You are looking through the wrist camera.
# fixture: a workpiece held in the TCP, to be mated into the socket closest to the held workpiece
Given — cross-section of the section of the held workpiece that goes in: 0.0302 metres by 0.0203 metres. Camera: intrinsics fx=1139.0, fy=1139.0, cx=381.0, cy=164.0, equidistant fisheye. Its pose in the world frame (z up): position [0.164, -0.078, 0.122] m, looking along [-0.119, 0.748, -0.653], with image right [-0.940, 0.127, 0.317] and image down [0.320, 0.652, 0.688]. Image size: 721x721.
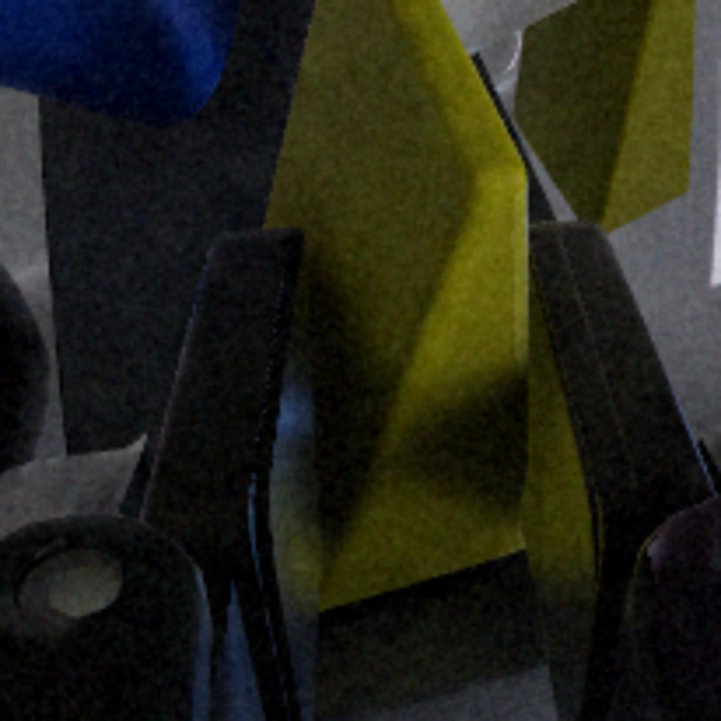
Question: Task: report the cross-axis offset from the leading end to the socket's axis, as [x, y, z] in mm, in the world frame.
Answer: [2.5, 0.0, -0.1]
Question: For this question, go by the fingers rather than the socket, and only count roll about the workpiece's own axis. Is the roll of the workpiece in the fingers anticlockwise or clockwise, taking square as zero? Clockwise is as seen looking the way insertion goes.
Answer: anticlockwise
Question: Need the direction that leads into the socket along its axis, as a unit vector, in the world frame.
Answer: [0.00, 1.00, 0.00]
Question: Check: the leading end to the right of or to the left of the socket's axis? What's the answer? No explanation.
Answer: right
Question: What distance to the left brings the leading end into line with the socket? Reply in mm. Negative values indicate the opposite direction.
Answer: 2.5
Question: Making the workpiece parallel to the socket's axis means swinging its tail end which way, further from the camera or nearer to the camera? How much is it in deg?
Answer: 2° nearer
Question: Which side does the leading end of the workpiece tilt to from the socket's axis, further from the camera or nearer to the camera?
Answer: nearer
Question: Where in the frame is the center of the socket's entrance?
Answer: (348, 455)
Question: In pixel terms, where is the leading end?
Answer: (372, 439)
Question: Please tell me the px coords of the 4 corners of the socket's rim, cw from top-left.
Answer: (208, 349), (415, 290), (513, 574), (270, 642)
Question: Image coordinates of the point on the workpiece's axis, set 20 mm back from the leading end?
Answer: (338, 312)
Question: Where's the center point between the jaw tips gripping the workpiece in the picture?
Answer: (400, 339)
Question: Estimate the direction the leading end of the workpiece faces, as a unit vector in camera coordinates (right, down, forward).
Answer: [0.13, 0.68, 0.73]
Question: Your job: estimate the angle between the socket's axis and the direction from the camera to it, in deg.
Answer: 28
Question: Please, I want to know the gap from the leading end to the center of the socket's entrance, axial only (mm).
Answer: 1.5
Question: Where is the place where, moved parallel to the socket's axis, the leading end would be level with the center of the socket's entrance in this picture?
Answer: (375, 447)
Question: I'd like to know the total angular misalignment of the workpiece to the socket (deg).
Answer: 2
